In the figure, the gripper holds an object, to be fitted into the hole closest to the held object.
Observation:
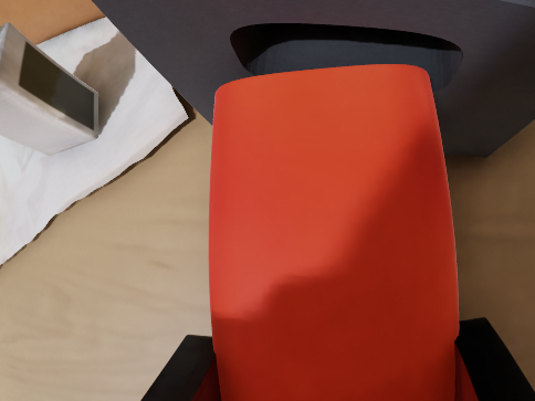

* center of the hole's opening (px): (344, 60)
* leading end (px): (322, 94)
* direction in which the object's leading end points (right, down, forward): [-0.06, -0.94, 0.35]
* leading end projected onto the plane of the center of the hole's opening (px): (325, 73)
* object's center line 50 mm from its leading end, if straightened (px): (287, 360)
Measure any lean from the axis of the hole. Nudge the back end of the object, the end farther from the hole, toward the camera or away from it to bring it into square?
Away from it
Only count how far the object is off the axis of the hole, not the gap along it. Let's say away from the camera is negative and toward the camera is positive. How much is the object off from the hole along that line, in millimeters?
-6.1 mm
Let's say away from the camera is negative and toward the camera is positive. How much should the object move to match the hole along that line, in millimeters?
+6.1 mm
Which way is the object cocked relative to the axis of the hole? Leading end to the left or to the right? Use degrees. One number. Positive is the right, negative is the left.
-10.0
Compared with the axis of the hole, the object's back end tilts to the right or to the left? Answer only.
right
